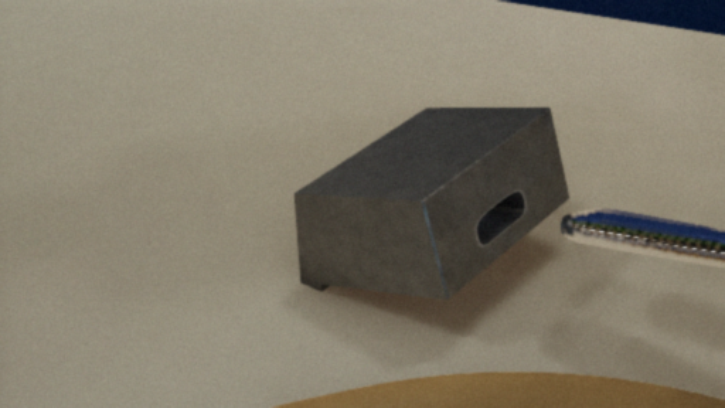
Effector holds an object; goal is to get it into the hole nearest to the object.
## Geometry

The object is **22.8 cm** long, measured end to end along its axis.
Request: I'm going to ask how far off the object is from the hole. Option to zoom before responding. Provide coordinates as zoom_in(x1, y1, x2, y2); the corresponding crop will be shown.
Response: zoom_in(395, 78, 725, 408)
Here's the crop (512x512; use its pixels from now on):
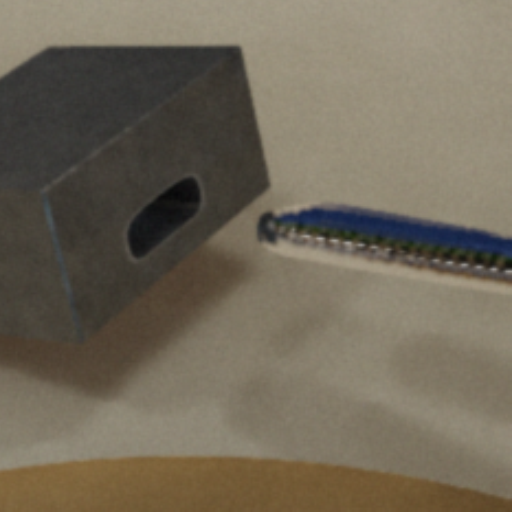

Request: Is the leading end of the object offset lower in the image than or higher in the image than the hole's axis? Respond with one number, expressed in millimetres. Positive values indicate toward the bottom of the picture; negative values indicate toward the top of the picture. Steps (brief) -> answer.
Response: Leading end at (269, 220), hole at (164, 215)
Gap along the axis ≈ 17.1 mm
Pushed straight in, it lands at (179, 214)
Its miss has a component of 1.7 px toward the top of the picture
Scale that way ≈ 6.2 px/mm
Offset = 1.7 / 6.2 = 0.3 mm
Answer: -0.3

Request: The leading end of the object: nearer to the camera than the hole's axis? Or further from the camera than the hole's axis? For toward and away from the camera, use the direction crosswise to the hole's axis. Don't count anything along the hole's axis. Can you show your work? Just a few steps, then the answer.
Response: Leading end at (269, 220), hole at (164, 215)
Gap along the axis ≈ 17.1 mm
Pushed straight in, it lands at (179, 214)
Its miss has a component of 14.2 px further from the camera
Scale that way ≈ 3.59 px/mm
Offset = 14.2 / 3.59 = 4.0 mm
Answer: further

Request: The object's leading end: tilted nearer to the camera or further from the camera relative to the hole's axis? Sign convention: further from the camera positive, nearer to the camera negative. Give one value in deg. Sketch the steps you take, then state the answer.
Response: Leading end at (269, 220)
30 mm back along its center line: (449, 254)
If it were straight, that would be at (444, 232)
The difference has a component of 7.3 px further from the camera
At about 3.23 px/mm, that's 7.3 / 3.23 = 2.3 mm
Its back end leans asin(2.3 / 30) = 4° that way, so its leading end points nearer to the camera
Answer: -4

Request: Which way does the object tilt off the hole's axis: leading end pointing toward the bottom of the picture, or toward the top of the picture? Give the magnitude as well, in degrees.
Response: up, 6°

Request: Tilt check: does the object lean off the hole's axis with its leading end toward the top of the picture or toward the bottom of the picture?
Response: up
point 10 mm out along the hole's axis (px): (216, 219)
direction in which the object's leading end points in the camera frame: [-0.78, -0.16, 0.60]
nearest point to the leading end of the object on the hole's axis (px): (255, 221)
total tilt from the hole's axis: 7°
